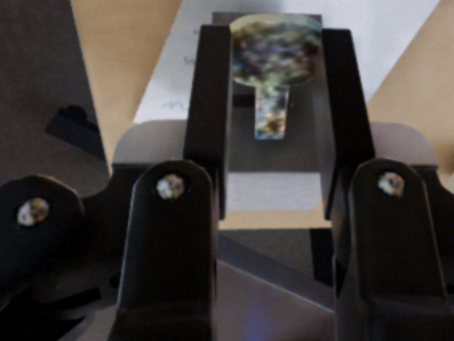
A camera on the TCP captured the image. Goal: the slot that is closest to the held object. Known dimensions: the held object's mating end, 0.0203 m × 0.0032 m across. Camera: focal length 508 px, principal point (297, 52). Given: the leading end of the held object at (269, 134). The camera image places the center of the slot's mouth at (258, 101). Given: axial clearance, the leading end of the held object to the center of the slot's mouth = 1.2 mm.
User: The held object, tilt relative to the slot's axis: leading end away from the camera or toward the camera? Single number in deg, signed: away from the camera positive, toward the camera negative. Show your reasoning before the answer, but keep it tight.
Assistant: If it were straight, the held object would be seen about 21° from end-on
It's seen about 28° from end-on
Its tail end leans 28 - 21 = 7° away from the camera, so its leading end points toward the camera
Final answer: -7

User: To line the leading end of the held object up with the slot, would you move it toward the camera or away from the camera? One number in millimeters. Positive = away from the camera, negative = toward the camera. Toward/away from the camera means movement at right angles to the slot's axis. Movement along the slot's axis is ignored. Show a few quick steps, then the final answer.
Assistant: Leading end at (269, 134), slot at (258, 101)
Gap along the axis ≈ 1.2 mm
Pushed straight in, it lands at (269, 135)
Its miss has a component of 34.2 px toward the camera
Scale that way ≈ 3.02 px/mm
Offset = 34.2 / 3.02 = 11.3 mm
Final answer: 11.3

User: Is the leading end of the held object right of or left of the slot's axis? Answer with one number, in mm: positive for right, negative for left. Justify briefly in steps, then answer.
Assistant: Leading end at (269, 134), slot at (258, 101)
Gap along the axis ≈ 1.2 mm
Pushed straight in, it lands at (269, 135)
Its miss has a component of 12.2 px right
Scale that way ≈ 3.25 px/mm
Offset = 12.2 / 3.25 = 3.8 mm
Final answer: 3.8

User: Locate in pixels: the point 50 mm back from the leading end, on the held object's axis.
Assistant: (277, 28)

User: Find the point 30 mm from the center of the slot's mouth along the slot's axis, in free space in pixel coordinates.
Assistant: (260, 53)

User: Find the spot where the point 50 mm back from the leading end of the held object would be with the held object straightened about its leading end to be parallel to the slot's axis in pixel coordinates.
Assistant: (276, 50)

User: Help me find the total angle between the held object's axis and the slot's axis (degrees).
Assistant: 7°
